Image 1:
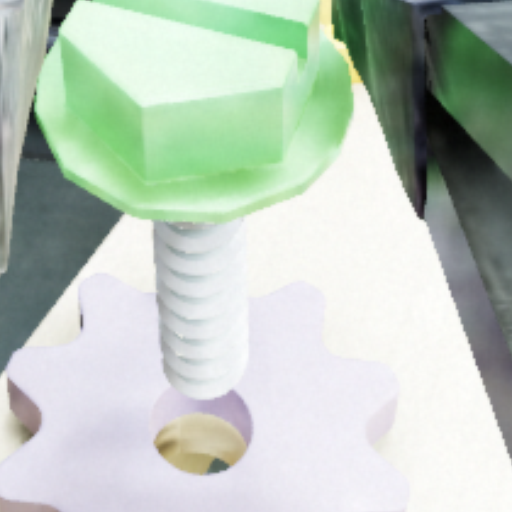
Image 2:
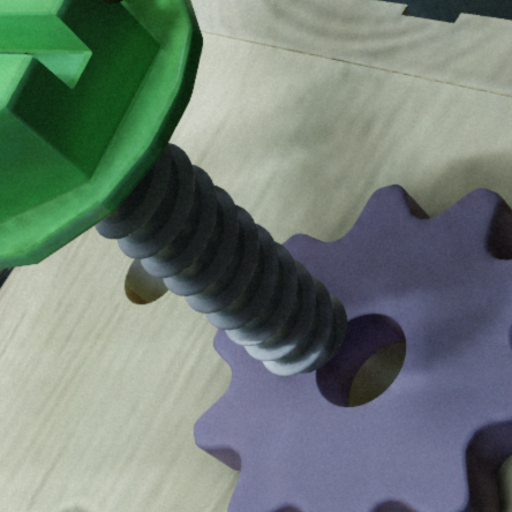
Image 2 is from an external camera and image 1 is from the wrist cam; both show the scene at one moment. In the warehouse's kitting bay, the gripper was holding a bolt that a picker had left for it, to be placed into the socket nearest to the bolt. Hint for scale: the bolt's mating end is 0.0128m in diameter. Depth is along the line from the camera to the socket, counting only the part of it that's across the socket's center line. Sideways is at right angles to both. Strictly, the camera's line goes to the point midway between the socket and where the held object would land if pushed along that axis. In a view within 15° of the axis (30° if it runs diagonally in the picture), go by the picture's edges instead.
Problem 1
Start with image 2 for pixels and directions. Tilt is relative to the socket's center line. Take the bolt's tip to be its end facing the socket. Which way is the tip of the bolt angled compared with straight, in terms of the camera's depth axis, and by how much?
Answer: Away from the camera, 2°
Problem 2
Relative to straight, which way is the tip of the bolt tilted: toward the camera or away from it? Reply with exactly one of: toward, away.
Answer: away
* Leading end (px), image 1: (204, 362)
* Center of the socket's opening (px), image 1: (201, 424)
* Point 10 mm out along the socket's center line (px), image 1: (202, 379)
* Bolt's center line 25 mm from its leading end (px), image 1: (199, 234)
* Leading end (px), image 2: (309, 333)
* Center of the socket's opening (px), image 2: (359, 359)
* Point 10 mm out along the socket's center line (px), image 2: (317, 323)
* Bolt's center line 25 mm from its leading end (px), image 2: (191, 228)
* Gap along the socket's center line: 10.9 mm
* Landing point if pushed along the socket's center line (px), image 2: (356, 372)
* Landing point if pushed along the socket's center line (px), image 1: (202, 411)
